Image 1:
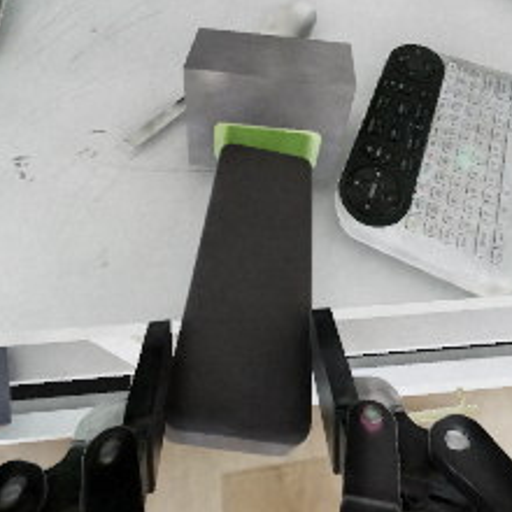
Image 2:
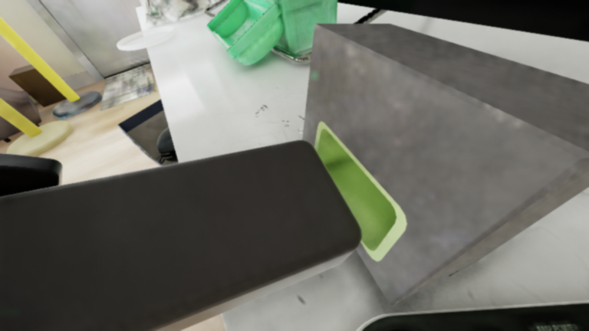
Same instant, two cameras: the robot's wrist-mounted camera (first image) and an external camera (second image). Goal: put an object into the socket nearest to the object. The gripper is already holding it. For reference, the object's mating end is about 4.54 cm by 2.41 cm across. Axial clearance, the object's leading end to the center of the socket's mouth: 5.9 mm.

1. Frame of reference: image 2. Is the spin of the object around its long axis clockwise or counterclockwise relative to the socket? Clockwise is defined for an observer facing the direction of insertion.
Clockwise
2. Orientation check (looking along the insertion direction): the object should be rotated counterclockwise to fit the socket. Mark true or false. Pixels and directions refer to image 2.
True
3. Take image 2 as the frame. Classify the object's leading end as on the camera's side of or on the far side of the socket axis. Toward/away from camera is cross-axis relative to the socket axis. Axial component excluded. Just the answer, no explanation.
Far side
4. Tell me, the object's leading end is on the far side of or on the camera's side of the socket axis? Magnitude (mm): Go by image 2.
Far side, 4.0 mm
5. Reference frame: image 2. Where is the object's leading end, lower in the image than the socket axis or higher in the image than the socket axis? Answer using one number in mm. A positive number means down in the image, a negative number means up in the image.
2.3
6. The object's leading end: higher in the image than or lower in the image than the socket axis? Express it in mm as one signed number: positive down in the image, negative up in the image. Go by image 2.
2.3
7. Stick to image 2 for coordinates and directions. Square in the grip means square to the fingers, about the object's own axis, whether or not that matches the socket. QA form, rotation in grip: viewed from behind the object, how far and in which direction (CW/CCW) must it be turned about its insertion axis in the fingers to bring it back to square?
11° CCW
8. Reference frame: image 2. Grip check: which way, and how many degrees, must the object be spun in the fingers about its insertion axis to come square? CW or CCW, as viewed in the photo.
CCW 11°
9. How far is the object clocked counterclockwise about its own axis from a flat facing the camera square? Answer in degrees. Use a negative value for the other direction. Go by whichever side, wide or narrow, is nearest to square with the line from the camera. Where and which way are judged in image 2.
25
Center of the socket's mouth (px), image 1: (266, 147)
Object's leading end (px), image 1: (264, 161)
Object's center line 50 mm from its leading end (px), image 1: (253, 257)
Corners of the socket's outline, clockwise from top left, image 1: (221, 124), (315, 134), (308, 167), (220, 158)
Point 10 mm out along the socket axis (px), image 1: (264, 162)
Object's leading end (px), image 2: (328, 195)
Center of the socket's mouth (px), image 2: (344, 184)
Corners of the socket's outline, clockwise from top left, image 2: (322, 124), (401, 214), (371, 255), (314, 167)
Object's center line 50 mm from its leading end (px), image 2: (189, 236)
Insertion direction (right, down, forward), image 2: [0.93, -0.21, 0.31]
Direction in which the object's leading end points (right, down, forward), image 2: [0.93, -0.21, 0.30]
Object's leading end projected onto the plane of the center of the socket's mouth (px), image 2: (341, 191)
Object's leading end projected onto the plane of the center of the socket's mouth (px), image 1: (265, 153)
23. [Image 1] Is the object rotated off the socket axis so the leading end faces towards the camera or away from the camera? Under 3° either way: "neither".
neither
